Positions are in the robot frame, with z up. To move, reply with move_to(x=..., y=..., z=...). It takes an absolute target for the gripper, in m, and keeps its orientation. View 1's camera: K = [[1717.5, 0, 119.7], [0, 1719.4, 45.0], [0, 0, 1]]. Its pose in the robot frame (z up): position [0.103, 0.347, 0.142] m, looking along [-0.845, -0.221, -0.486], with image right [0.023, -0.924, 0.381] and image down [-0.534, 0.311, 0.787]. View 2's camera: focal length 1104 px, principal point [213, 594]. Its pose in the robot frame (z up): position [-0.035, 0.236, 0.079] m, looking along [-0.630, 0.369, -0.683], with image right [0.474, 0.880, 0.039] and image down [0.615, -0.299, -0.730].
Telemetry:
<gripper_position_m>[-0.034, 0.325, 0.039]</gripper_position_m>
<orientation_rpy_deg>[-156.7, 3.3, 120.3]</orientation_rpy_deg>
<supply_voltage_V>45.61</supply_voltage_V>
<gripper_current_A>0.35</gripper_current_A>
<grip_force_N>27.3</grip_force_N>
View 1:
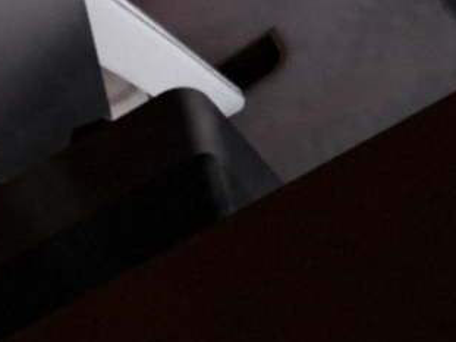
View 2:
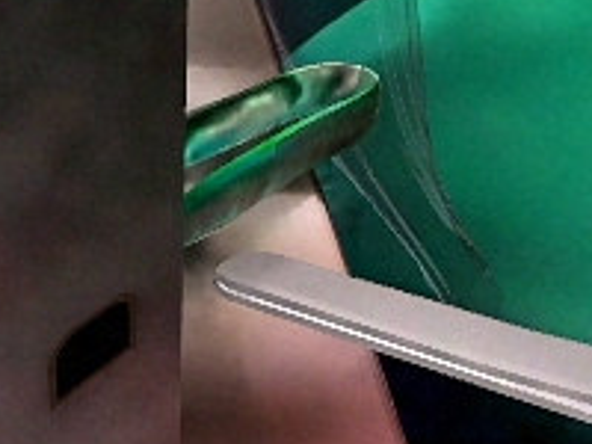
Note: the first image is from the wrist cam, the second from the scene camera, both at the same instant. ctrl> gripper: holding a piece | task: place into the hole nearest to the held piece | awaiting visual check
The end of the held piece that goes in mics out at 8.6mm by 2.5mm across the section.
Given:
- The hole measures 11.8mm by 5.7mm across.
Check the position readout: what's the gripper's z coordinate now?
0.039 m

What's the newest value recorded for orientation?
[-156.7, 3.3, 120.3]
